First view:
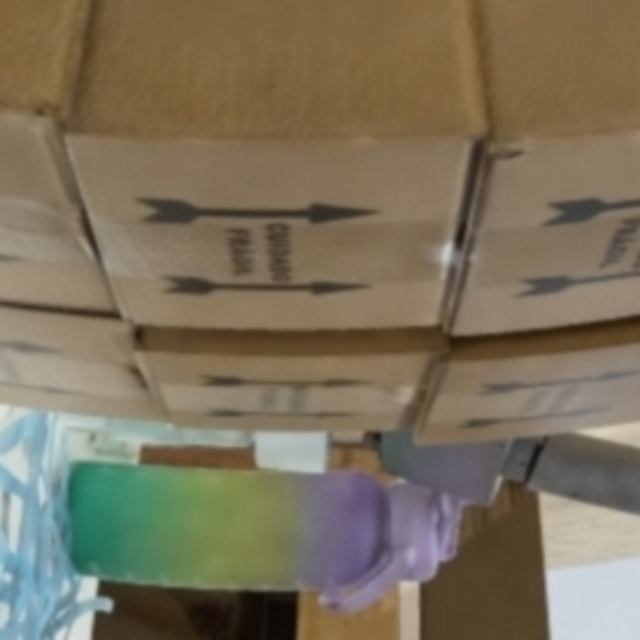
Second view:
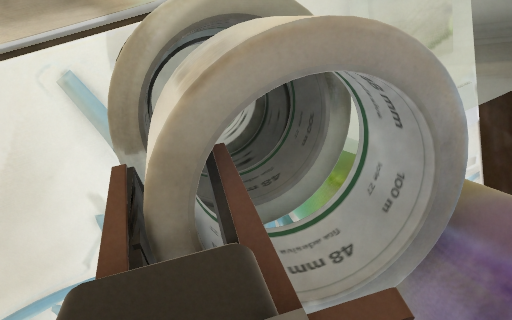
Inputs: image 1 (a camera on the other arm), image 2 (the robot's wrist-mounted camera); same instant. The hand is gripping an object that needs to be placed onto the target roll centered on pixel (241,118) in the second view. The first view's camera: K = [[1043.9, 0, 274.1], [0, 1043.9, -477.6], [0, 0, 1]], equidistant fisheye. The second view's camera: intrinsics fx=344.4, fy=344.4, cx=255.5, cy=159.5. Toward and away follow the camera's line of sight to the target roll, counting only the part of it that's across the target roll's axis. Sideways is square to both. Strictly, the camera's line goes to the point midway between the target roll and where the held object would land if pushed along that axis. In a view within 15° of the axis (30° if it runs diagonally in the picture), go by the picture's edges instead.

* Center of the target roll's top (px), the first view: (253,380)
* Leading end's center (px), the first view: (267,402)
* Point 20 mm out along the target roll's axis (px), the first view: (281,380)
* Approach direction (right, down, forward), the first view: [-1.00, 0.01, 0.05]
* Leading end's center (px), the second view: (276,149)
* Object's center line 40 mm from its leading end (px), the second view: (315,192)
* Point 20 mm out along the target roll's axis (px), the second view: (252,126)
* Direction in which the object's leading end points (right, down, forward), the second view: [-0.25, -0.37, 0.89]
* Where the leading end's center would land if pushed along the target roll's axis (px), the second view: (269,144)
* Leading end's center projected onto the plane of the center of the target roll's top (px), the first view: (253,401)

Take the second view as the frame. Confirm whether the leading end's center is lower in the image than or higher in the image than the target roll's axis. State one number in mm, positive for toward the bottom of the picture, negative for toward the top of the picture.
12.1

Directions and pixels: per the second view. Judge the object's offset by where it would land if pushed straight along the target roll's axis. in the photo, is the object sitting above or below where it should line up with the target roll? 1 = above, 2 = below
2

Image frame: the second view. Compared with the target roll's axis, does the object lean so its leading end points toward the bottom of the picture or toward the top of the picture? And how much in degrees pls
Up, 6.1 degrees

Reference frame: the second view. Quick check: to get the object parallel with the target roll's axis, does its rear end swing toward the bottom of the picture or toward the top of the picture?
Up

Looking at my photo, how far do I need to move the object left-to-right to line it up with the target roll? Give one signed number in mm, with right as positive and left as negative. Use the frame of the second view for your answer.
-13.1 mm

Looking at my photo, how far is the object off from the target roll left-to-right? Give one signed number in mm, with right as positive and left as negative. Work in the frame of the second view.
+13.1 mm

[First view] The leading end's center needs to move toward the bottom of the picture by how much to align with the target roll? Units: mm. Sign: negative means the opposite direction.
-17.5

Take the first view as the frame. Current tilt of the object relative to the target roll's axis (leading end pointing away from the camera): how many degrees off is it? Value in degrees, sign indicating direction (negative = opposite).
3.6

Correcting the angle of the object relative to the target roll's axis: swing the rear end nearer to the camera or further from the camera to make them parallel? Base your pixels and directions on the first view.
Further

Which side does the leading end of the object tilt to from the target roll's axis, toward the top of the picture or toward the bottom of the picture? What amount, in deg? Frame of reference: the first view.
Up, 4.9 degrees

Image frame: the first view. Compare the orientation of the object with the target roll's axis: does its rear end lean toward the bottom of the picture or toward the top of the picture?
Down
